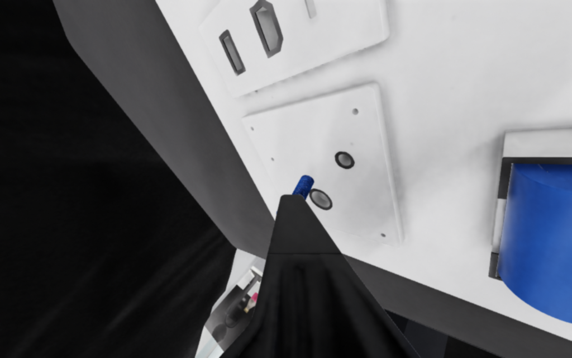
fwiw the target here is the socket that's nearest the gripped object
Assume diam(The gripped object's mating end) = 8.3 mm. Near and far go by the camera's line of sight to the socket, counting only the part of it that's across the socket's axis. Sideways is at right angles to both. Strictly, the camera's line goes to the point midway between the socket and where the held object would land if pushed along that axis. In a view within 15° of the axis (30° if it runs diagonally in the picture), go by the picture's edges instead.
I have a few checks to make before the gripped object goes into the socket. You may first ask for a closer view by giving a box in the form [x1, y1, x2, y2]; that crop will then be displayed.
[260, 110, 370, 220]
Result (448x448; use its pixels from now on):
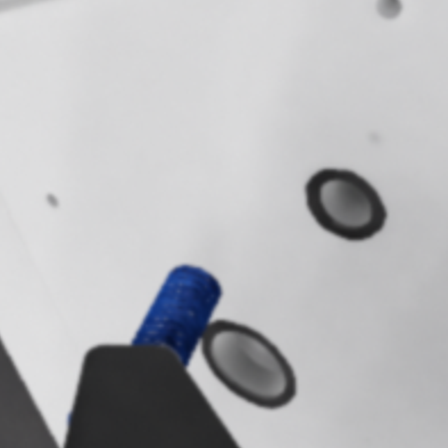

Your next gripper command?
Tilt the gripped object's tail end 13° left, pivoting on its leading end. Move the gripped object 8.2 mm right and 7.9 mm closer to the camera. Then push it straight in.

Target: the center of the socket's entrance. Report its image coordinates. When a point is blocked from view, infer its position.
(344, 205)

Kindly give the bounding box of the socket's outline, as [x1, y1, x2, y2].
[317, 180, 371, 230]

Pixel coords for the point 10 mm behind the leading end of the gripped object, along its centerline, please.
(168, 334)

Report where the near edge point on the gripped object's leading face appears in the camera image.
(207, 269)

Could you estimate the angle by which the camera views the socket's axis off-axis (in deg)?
43

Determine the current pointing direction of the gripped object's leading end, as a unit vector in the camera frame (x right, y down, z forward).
[0.44, -0.70, 0.57]

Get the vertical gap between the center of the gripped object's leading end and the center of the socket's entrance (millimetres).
23.8

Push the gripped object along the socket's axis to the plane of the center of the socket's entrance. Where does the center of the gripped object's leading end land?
(279, 197)

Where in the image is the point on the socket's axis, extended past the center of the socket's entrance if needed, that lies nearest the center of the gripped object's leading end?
(262, 298)

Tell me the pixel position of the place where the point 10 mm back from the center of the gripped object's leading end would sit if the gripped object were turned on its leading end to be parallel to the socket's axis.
(154, 325)
